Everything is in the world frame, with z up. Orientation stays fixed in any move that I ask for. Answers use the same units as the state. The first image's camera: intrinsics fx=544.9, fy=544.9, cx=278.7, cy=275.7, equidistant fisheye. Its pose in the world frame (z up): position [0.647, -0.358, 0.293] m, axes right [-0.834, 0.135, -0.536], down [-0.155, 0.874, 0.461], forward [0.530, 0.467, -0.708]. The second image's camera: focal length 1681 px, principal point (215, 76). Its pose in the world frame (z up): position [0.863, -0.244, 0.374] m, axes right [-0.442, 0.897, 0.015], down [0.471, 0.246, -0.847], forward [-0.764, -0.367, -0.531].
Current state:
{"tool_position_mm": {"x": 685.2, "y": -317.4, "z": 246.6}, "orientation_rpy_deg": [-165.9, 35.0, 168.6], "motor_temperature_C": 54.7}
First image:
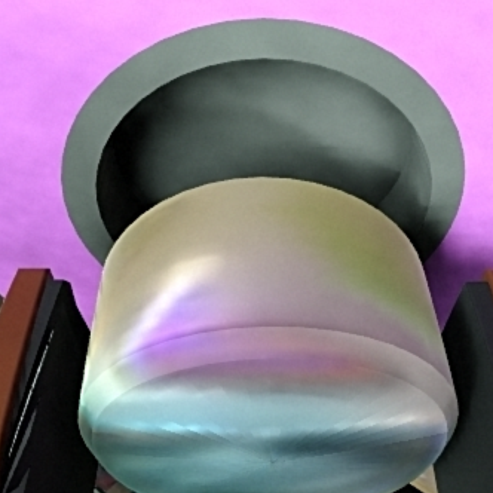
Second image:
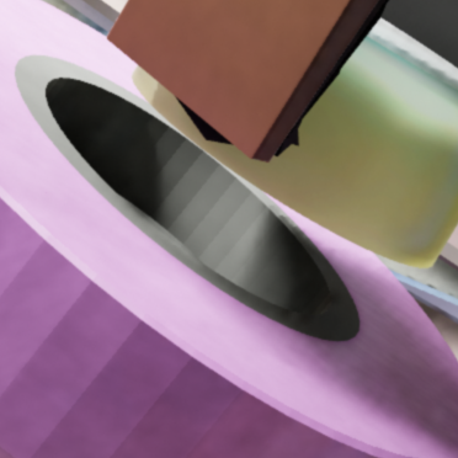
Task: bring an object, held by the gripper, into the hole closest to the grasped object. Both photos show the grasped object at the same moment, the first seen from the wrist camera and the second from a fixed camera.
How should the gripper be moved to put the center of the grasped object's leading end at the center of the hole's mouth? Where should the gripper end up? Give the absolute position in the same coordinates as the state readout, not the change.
{"x": 687.6, "y": -330.4, "z": 239.3}
